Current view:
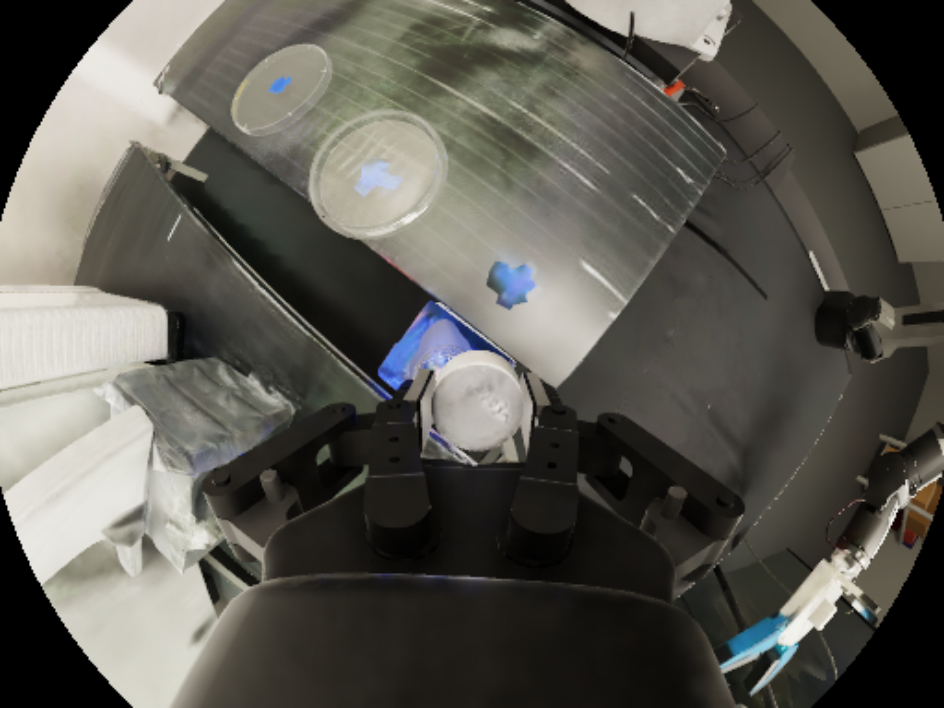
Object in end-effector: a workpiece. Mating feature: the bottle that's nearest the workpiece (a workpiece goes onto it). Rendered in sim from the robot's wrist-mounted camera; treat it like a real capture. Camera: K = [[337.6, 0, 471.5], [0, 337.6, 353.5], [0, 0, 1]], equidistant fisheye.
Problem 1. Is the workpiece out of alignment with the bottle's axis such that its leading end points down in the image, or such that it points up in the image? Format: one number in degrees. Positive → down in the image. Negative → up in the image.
-5
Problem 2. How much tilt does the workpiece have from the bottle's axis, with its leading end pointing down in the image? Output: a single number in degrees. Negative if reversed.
-5
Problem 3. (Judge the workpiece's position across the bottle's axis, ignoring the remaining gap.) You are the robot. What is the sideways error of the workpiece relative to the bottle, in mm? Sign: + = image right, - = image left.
+20.1 mm
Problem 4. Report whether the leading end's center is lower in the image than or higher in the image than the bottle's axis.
higher
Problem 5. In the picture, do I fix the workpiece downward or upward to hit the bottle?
Fix it downward in the picture.
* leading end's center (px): (477, 392)
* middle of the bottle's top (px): (441, 385)
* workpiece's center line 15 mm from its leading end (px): (477, 402)
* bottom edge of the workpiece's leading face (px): (477, 430)
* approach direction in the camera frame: [0.03, -0.12, 0.99]
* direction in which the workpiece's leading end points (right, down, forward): [0.02, -0.20, 0.98]
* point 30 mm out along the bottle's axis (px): (433, 399)
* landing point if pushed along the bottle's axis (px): (478, 382)
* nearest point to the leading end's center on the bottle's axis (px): (435, 396)
